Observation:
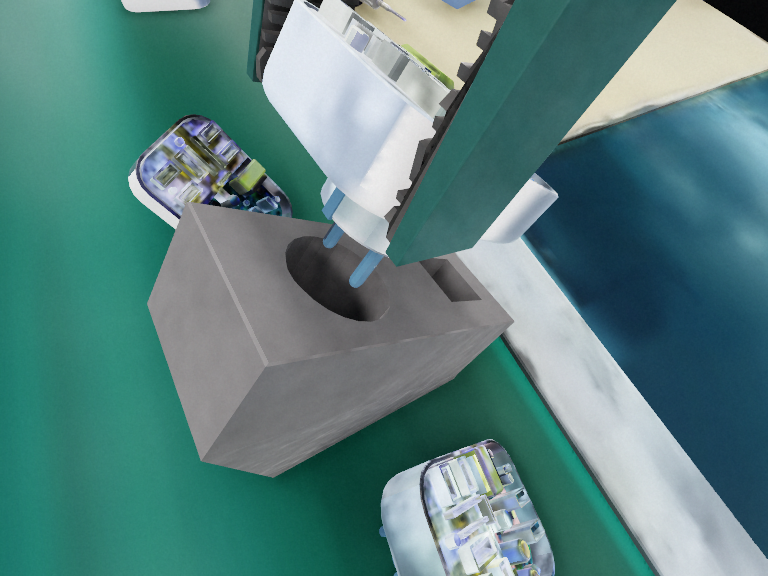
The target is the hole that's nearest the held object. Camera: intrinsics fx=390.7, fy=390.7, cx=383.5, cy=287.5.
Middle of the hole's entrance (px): (340, 276)
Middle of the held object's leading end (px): (339, 265)
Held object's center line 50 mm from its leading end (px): (428, 138)
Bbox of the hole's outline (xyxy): [285, 236, 390, 321]
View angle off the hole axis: 59 degrees
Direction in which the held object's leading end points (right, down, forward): [-0.56, 0.68, 0.47]
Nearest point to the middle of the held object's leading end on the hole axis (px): (342, 273)
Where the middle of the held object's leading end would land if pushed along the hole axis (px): (337, 267)
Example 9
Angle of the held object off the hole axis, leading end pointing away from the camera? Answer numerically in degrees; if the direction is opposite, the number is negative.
0
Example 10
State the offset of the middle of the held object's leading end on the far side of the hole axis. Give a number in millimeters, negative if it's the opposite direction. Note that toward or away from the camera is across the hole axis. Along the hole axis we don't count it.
+3.5
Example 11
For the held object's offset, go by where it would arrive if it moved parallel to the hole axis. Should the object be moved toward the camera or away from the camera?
toward the camera
